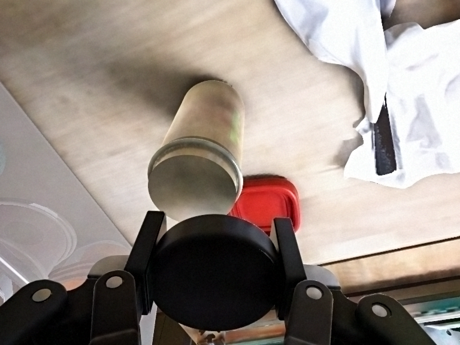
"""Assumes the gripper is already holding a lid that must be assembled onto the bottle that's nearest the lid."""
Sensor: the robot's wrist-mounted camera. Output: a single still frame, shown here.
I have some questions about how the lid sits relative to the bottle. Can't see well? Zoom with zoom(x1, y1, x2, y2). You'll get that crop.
zoom(110, 90, 340, 320)
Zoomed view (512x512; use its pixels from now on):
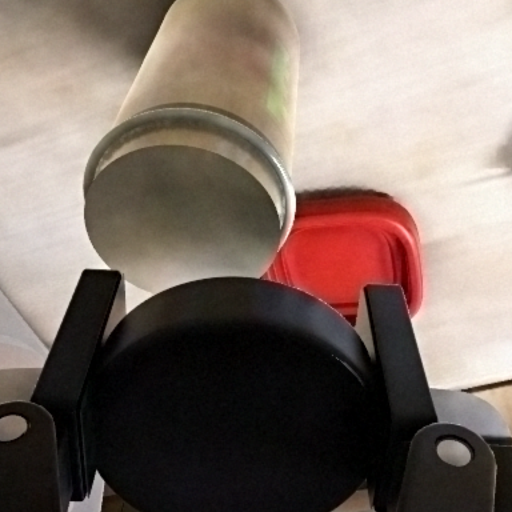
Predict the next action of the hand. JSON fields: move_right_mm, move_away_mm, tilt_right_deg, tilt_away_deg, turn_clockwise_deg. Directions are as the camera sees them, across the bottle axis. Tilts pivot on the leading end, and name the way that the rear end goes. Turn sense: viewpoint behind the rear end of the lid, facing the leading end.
{"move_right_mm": -16.7, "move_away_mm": 0.4, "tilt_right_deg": -2, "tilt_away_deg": 9, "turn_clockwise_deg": 0}
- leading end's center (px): (235, 390)
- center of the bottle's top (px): (182, 228)
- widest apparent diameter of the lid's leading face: 278 px
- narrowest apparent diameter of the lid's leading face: 211 px
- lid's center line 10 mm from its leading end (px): (233, 433)
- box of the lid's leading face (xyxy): [97, 275, 374, 487]
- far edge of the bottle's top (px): (171, 299)
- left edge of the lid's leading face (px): (96, 369)
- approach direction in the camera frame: [0.07, -0.57, 0.82]
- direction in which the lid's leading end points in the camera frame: [0.00, -0.45, 0.89]
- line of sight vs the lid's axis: 43°
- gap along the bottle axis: 42.0 mm
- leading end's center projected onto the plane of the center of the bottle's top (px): (254, 241)
